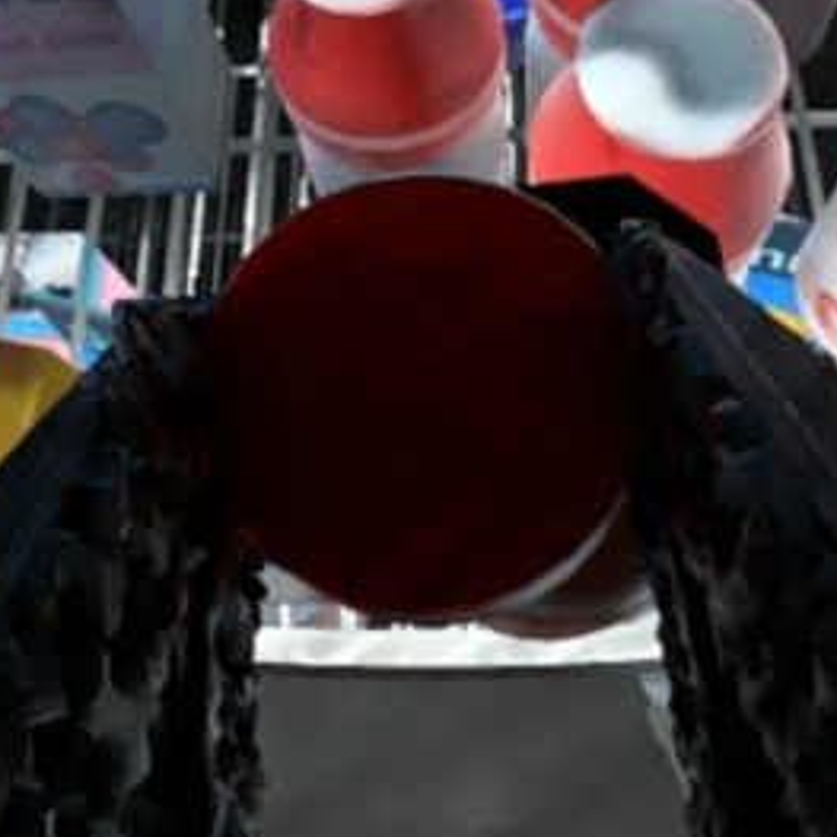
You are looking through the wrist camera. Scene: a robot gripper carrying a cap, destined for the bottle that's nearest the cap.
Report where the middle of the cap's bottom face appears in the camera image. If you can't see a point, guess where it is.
[434, 425]

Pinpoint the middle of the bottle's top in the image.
[591, 300]

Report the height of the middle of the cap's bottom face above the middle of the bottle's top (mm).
3.7 mm

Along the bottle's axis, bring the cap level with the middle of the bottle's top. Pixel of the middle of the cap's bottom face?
[437, 435]

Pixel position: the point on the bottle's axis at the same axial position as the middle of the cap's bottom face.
[595, 284]

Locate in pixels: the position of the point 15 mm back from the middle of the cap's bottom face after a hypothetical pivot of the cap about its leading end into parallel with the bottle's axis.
[417, 371]

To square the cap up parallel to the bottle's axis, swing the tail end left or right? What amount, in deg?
0 degrees

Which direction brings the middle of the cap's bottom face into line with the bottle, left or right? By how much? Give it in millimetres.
right, 12.3 mm

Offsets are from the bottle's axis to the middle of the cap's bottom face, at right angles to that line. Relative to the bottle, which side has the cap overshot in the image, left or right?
Left

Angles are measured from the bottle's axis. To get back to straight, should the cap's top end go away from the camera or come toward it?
Away

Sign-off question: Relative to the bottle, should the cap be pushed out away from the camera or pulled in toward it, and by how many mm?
Out away from the camera, 11.6 mm

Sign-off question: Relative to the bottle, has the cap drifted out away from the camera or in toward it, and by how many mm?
In toward the camera, 11.6 mm
